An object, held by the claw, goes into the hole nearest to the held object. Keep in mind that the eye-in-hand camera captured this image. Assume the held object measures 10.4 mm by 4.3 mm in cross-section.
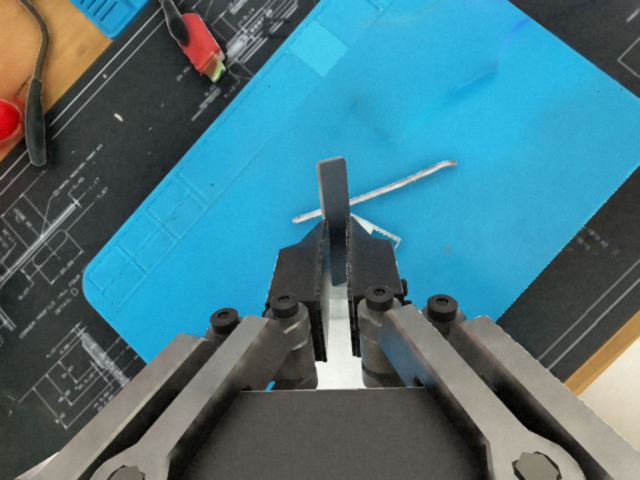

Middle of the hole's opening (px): (336, 292)
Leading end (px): (342, 281)
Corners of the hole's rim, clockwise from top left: (318, 286), (356, 287), (355, 299), (315, 299)
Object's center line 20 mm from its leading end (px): (337, 235)
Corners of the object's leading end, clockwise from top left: (328, 282), (352, 275), (356, 280), (332, 287)
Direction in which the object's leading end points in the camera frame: [0.11, 0.90, 0.43]
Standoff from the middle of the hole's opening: 0.0024 m
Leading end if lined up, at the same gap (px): (336, 287)
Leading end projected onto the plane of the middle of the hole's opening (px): (342, 286)
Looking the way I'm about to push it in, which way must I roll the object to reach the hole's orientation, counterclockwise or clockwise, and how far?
Clockwise, 26°.
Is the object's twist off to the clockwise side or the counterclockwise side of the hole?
counterclockwise
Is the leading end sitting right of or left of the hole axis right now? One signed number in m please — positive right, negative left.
0.0026
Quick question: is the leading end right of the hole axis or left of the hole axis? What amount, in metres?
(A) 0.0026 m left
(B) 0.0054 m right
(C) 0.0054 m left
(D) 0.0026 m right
D
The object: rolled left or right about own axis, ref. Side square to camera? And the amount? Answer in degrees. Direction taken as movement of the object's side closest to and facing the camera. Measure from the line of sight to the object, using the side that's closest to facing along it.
20° right
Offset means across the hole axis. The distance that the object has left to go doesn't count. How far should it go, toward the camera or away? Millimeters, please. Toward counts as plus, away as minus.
+4.9 mm
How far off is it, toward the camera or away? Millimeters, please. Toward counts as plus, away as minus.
-4.9 mm
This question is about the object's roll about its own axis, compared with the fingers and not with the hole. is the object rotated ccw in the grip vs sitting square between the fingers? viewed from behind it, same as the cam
yes
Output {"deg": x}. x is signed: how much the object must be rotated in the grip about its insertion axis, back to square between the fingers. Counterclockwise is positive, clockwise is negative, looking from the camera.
{"deg": -23}
